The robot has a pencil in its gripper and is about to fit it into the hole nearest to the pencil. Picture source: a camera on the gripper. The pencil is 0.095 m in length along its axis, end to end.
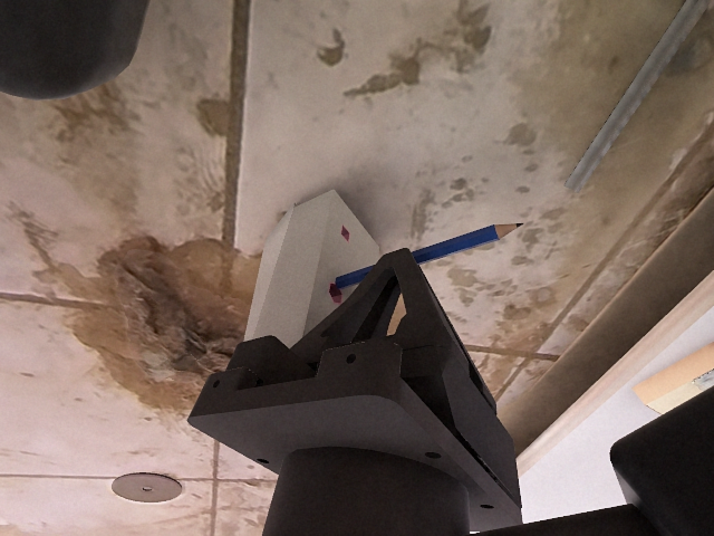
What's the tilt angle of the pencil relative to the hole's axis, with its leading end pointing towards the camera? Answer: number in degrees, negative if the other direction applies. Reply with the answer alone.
-0.5

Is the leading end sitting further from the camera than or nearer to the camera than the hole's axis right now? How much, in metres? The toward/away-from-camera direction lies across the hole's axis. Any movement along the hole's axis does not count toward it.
0.0030 m further

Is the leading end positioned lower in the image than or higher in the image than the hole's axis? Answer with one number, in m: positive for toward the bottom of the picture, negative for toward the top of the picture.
-0.0045

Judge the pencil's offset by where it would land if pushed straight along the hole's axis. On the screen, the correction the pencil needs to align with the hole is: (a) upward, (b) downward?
(b) downward
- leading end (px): (338, 283)
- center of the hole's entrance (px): (335, 293)
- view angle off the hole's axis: 58.7 degrees
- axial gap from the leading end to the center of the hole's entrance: 0.0018 m
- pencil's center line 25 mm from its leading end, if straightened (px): (379, 270)
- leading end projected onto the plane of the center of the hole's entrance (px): (335, 284)
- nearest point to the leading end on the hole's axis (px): (338, 292)
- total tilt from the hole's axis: 0.5 degrees
